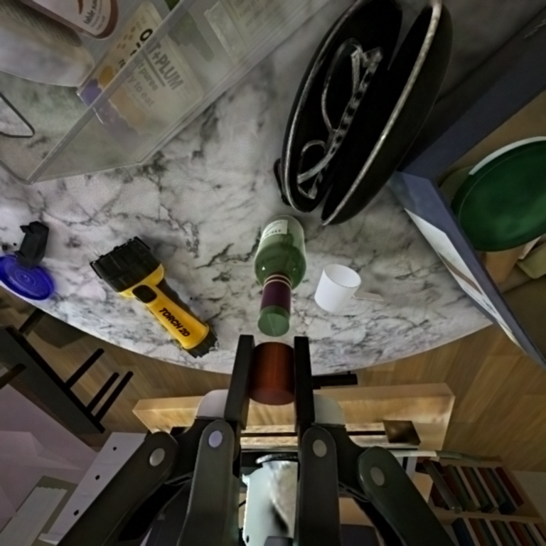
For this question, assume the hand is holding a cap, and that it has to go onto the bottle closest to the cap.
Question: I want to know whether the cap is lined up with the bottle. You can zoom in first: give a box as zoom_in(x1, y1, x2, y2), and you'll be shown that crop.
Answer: zoom_in(200, 270, 350, 420)
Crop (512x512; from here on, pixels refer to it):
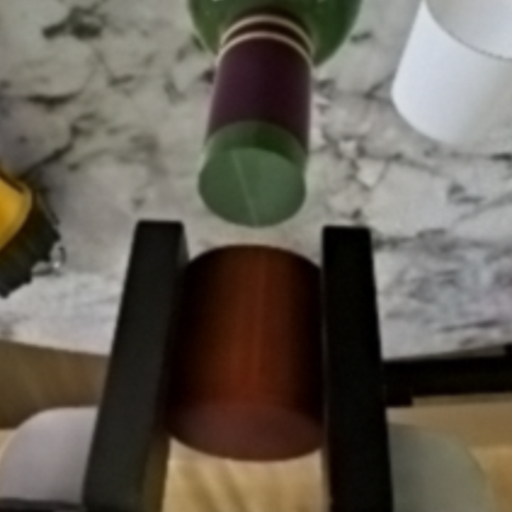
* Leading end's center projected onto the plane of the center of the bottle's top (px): (264, 182)
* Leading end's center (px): (254, 284)
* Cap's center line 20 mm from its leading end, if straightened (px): (243, 407)
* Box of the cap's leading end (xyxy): [180, 242, 330, 321]
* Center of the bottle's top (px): (251, 189)
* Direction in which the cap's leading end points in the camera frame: [0.06, -0.64, 0.76]
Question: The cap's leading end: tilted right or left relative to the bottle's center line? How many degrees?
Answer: Left, 2°
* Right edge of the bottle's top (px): (306, 195)
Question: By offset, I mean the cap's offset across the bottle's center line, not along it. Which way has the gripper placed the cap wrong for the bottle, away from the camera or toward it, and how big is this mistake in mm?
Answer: Toward the camera, 2.1 mm.
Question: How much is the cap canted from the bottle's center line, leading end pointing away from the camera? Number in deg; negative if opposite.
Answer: -9
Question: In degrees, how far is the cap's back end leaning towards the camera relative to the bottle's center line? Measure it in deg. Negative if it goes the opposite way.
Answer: -9
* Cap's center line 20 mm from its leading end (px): (247, 419)
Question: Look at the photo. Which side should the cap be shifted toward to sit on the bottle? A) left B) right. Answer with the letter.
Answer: A
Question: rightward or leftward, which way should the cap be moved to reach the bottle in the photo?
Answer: leftward
